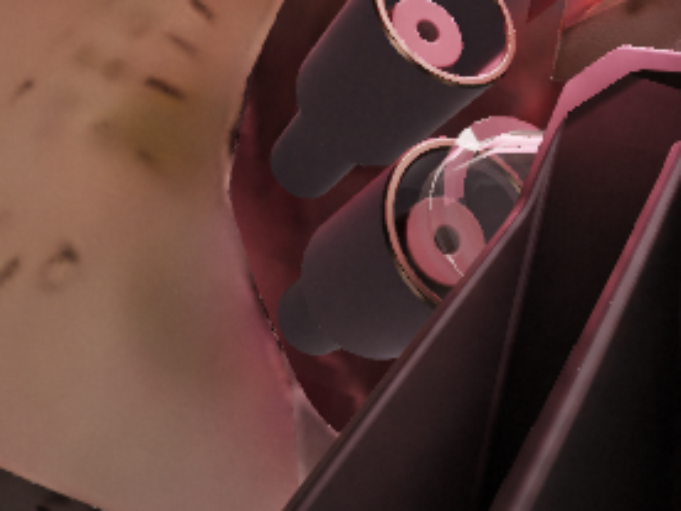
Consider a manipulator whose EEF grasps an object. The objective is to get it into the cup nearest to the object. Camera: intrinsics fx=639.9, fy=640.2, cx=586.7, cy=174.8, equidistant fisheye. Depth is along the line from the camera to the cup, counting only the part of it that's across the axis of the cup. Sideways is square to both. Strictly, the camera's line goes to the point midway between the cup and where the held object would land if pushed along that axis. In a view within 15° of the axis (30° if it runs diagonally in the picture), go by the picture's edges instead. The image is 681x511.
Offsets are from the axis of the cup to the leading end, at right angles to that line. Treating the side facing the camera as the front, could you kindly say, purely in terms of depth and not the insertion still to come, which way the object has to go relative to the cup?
Toward the back

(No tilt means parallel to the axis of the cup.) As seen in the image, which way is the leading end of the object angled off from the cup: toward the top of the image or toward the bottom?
top

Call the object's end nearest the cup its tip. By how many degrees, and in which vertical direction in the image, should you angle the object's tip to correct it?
4.0° down

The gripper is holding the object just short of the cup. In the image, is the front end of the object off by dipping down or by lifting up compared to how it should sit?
up
